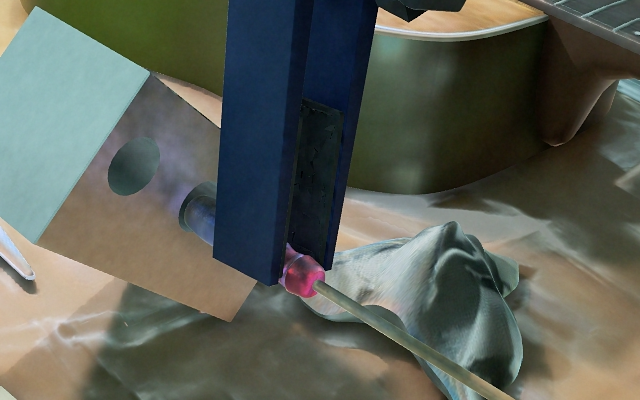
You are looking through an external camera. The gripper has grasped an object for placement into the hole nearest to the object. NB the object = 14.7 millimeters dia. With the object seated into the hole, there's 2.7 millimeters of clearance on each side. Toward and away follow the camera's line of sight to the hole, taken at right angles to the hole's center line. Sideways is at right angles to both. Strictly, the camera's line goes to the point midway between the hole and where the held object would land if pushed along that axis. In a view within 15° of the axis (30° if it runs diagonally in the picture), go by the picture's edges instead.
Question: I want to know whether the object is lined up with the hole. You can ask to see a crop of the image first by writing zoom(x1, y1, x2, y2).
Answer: zoom(130, 160, 250, 280)
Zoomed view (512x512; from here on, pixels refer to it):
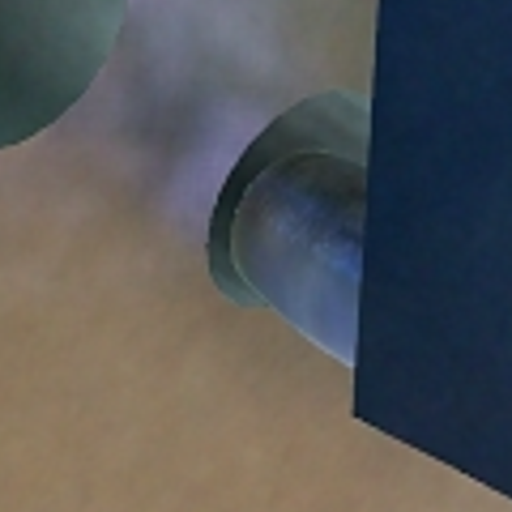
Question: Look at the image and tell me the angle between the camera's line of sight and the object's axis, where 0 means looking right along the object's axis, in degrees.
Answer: 48
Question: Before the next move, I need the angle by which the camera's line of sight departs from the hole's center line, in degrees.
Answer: 54
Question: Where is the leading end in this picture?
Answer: (281,212)
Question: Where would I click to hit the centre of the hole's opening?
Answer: (301,200)
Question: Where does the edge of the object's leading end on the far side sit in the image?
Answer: (323,240)
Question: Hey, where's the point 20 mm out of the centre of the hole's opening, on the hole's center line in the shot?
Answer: (471,314)
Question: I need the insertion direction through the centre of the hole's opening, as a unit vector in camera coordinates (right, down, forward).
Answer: [-0.74, -0.45, 0.50]
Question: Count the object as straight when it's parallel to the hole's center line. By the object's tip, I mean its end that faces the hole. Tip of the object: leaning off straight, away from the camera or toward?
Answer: Away
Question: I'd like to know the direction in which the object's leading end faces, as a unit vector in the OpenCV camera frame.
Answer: [-0.72, -0.39, 0.57]
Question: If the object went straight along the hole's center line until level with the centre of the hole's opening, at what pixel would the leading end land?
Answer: (255,195)
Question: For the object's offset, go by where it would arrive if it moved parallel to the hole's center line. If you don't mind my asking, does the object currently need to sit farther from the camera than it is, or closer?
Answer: farther
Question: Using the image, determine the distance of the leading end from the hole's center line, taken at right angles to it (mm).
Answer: 6
